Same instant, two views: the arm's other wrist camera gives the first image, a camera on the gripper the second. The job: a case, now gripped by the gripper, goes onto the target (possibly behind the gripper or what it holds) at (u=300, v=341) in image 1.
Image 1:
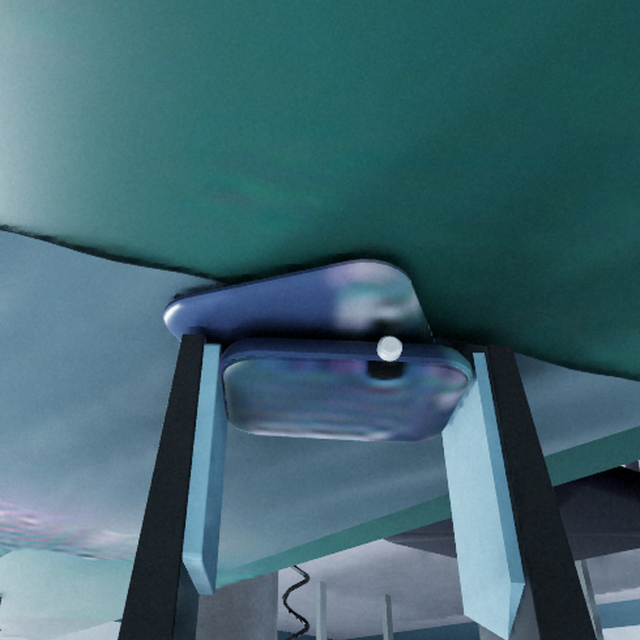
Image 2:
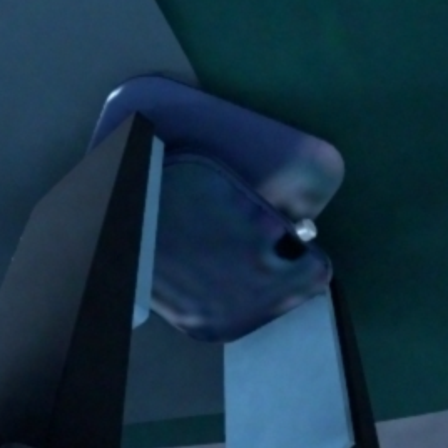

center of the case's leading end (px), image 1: [338, 376]
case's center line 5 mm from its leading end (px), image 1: [338, 400]
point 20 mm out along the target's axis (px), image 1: [299, 440]
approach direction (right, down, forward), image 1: [0.07, -0.81, 0.58]
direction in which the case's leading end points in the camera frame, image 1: [0.08, -0.82, 0.57]
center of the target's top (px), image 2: [204, 192]
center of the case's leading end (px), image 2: [209, 244]
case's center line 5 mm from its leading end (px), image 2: [209, 262]
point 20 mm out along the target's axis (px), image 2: [205, 269]
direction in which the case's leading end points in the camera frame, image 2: [0.02, -0.72, 0.69]
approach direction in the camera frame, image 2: [0.01, -0.72, 0.69]
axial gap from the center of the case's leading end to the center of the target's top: 0.0040 m
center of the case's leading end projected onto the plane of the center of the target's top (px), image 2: [209, 230]
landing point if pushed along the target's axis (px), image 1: [337, 358]
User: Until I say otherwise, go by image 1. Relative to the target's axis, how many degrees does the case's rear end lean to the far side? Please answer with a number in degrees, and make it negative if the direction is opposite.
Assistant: +1
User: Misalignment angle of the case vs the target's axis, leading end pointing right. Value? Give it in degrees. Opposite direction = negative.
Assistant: 0
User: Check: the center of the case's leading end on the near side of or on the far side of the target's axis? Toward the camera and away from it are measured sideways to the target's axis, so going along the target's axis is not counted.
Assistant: far side
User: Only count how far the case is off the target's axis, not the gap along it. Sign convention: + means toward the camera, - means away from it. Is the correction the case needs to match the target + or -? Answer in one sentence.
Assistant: The correction is +.
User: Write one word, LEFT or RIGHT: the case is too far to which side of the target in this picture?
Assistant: RIGHT
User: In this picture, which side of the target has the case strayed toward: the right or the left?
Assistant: It has strayed toward the right.
